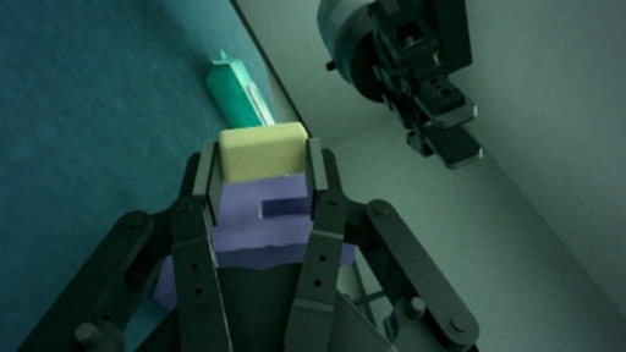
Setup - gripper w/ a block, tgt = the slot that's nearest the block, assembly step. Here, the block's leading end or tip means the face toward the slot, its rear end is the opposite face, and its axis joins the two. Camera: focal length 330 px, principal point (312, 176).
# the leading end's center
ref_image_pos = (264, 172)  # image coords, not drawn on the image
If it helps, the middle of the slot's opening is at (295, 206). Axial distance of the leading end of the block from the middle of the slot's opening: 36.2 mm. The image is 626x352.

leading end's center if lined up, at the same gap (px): (293, 159)

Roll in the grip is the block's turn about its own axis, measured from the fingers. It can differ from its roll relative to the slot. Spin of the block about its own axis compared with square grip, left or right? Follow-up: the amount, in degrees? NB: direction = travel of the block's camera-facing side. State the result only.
11° right
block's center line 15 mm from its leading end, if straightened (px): (262, 148)
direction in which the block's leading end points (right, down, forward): [-0.02, 0.82, 0.57]

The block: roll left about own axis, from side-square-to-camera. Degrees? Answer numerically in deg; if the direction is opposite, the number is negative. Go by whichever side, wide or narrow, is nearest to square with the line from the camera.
-8

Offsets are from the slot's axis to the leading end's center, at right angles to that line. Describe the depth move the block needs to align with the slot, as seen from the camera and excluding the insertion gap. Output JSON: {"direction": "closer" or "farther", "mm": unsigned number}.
{"direction": "farther", "mm": 10}

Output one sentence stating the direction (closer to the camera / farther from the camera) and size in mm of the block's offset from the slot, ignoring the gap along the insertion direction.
The block is 10 mm closer to the camera.
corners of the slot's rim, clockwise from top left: (259, 200), (329, 195), (333, 213), (259, 219)

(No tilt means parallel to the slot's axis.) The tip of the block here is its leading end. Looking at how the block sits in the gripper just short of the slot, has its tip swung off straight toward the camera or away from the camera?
Its tip has swung 2° toward the camera.

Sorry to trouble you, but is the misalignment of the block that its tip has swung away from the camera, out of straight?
No

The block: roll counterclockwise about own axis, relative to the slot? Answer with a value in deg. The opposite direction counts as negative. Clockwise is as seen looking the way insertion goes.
+10

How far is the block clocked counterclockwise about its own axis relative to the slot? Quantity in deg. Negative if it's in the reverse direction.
+10
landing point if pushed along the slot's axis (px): (270, 220)
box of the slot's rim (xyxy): [259, 195, 333, 219]
